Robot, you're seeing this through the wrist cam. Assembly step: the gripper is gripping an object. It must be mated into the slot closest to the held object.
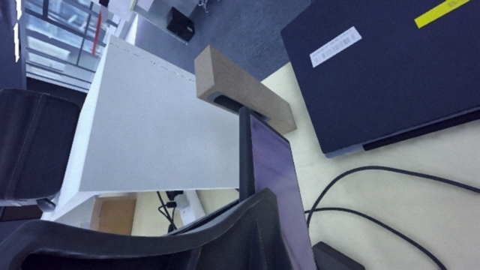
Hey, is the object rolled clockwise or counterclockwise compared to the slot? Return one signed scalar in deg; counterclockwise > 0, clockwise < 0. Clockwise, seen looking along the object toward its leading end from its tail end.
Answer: 0
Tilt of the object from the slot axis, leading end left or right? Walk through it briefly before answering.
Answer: Leading end at (266, 126)
50 mm back along its center line: (272, 168)
If it were straight, that would be at (278, 171)
The difference has a component of 5.5 px left
At about 1.08 px/mm, that's 5.5 / 1.08 = 5.1 mm
Its tail end leans asin(5.1 / 50) = 6° that way, so its leading end points right
=> Right
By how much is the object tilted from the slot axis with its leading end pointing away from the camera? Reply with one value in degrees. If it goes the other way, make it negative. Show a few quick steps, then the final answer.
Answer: If it were straight, the object would be seen about 66° from end-on
It's seen about 51° from end-on
Its tail end leans 66 - 51 = 15° toward the camera, so its leading end points away from the camera
=> 15
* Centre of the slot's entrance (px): (243, 110)
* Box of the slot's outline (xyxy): [215, 95, 266, 121]
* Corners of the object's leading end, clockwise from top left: (238, 108), (245, 103), (289, 140), (283, 142)
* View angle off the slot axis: 59°
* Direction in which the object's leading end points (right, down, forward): [-0.01, -0.80, 0.60]
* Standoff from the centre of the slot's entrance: 30.6 mm
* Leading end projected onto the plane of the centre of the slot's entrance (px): (261, 102)
